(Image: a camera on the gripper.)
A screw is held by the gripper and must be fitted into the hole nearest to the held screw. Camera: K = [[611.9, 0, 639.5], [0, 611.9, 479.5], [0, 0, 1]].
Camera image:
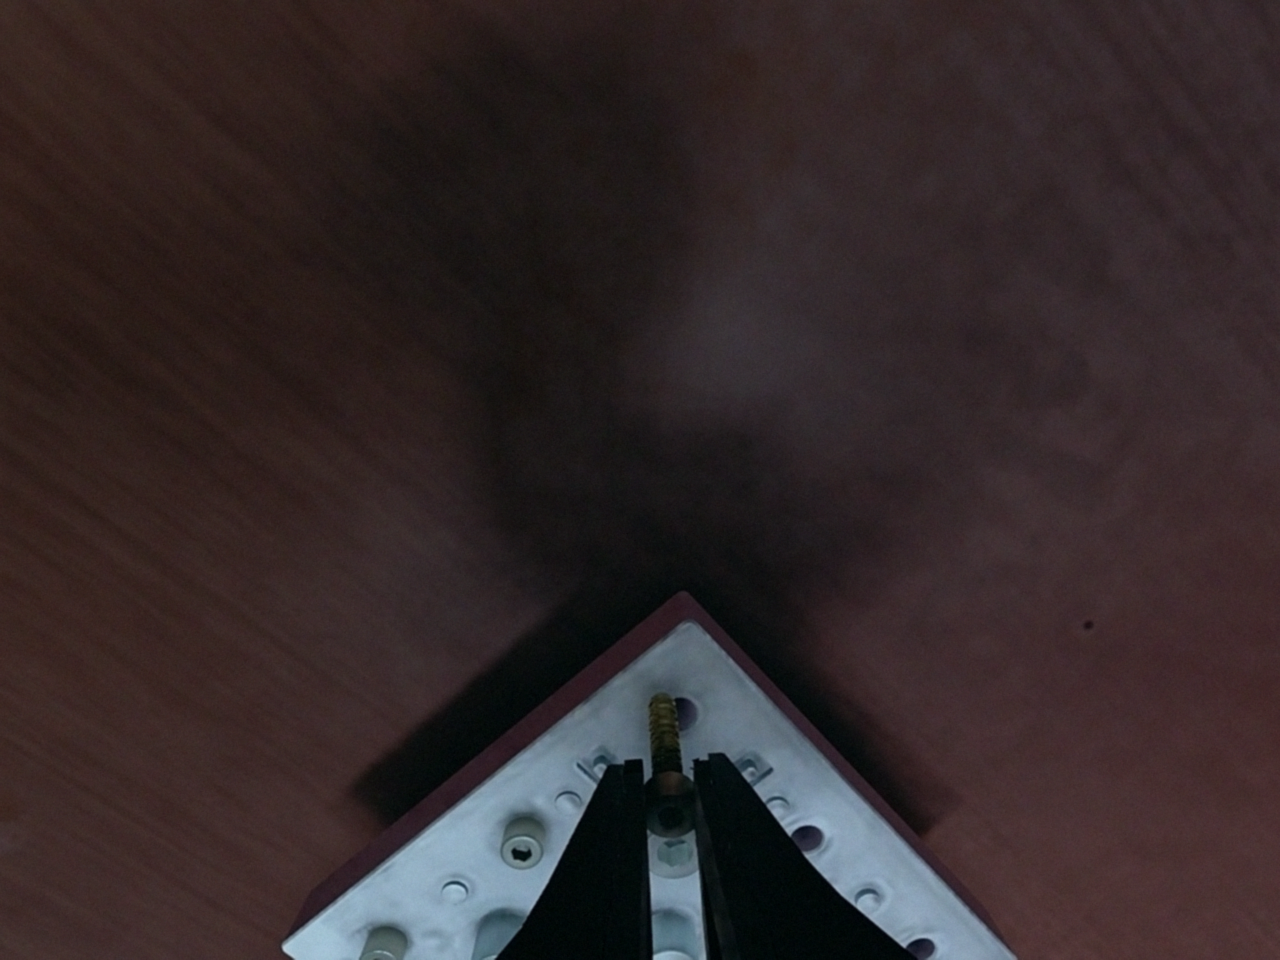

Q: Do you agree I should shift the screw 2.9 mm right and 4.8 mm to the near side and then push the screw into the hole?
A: No. That move goes the wrong way. Tilt the screw's tail end 4 deg to the near side, pivoting on its leading end. Shift the screw 2.9 mm right and 4.8 mm to the far side. Then slide it straight in.
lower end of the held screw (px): [661, 700]
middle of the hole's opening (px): [679, 714]
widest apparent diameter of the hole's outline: 36 px
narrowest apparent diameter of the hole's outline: 30 px
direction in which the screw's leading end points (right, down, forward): [-0.02, -0.33, 0.94]
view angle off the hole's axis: 37 deg
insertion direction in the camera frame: [-0.03, -0.27, 0.96]
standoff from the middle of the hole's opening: 1.9 mm
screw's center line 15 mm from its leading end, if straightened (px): [667, 759]
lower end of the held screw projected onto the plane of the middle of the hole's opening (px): [660, 693]
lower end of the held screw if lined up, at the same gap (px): [680, 720]
